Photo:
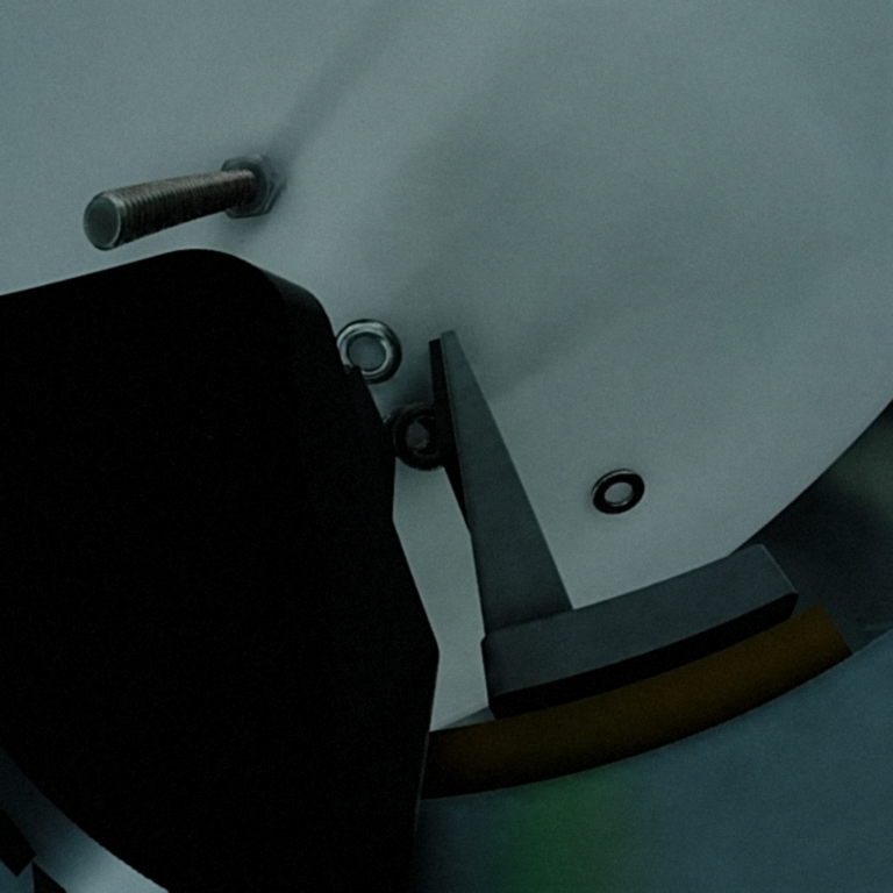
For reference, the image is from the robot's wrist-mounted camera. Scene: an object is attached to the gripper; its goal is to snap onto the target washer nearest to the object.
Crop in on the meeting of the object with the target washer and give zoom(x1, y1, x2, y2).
zoom(340, 360, 530, 550)
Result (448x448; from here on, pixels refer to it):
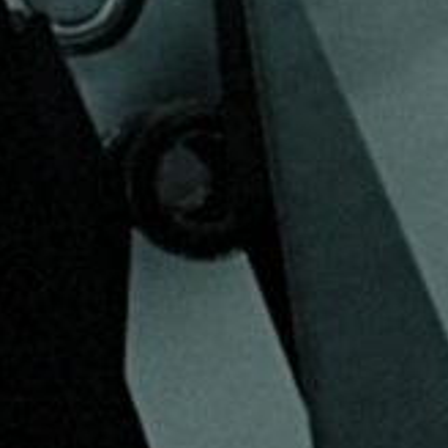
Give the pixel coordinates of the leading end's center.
(205, 179)
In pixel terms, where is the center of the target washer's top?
(166, 177)
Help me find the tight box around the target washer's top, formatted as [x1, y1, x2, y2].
[91, 111, 241, 238]
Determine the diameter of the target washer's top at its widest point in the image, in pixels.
151
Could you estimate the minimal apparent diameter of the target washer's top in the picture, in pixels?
126
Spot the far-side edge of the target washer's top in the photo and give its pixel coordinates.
(159, 238)
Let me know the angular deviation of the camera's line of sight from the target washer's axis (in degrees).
34
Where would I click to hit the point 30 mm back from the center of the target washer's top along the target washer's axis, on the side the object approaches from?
(143, 331)
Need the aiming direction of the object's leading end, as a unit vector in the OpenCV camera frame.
[0.13, 0.06, 0.99]
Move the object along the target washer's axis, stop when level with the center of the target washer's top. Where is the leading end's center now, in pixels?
(209, 138)
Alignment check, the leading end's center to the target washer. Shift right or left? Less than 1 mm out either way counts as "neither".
left
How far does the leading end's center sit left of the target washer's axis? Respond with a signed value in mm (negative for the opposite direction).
-5
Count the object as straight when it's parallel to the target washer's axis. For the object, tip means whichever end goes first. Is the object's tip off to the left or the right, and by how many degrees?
The right, 11°
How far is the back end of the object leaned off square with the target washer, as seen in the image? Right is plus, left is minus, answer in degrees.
-11°
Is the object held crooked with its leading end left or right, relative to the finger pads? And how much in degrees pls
Hard to tell from this view: somewhere between 32 deg left and 7 deg right. A closer look or another angle would help.
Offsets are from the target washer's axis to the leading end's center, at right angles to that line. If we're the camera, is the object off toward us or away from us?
toward us
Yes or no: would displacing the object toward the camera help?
No
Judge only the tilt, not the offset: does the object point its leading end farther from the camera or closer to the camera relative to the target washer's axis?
farther
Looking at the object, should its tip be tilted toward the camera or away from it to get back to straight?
toward
